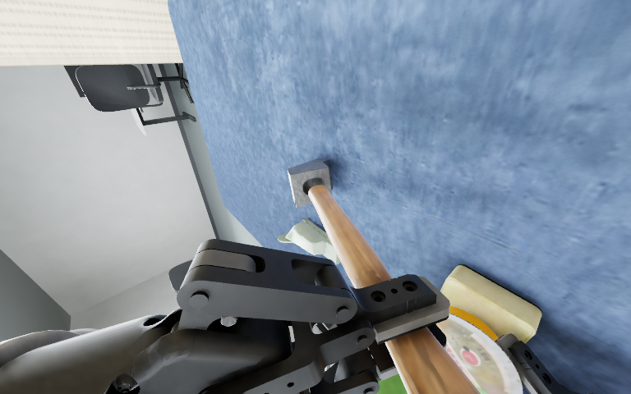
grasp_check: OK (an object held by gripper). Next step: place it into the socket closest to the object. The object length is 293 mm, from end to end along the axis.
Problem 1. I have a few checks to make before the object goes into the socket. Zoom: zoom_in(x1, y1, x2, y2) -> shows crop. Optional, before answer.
zoom_in(280, 140, 380, 240)
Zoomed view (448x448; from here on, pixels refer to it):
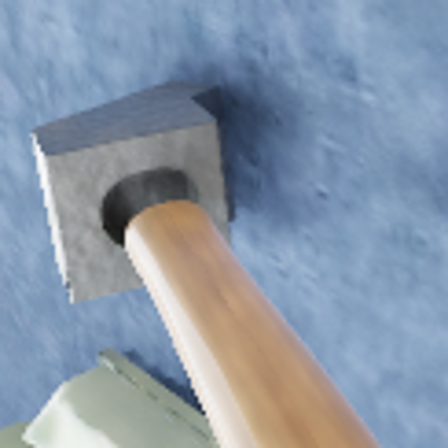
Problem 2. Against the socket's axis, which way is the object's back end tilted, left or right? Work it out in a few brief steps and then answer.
Leading end at (167, 233)
50 mm back along its center line: (205, 296)
If it were straight, that would be at (212, 299)
The difference has a component of 7.0 px left
At about 3.82 px/mm, that's 7.0 / 3.82 = 1.8 mm
Its back end leans asin(1.8 / 50) = 2° that way, so its leading end points right
So: left
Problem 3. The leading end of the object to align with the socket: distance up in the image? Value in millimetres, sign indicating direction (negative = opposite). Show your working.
Leading end at (167, 233), socket at (151, 208)
Gap along the axis ≈ 16.9 mm
Pushed straight in, it lands at (155, 215)
Its miss has a component of 6.5 px down in the image
Scale that way ≈ 3.03 px/mm
Offset = 6.5 / 3.03 = 2.1 mm
So: 2.1
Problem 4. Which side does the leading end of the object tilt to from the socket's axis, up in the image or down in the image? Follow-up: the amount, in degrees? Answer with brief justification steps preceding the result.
Leading end at (167, 233)
50 mm back along its center line: (205, 296)
If it were straight, that would be at (212, 299)
The difference has a component of 3.3 px up in the image
At about 3.64 px/mm, that's 3.3 / 3.64 = 0.9 mm
Its back end leans asin(0.9 / 50) = 1° that way, so its leading end points down in the image
So: down, 1°
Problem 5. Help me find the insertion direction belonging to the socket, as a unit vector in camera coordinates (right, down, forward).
[-0.22, -0.35, 0.91]
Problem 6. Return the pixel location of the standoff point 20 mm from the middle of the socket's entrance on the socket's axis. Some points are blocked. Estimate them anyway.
(165, 230)
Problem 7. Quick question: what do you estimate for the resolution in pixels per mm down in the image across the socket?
3.0
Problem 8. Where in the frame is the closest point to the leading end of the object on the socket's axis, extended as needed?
(163, 226)
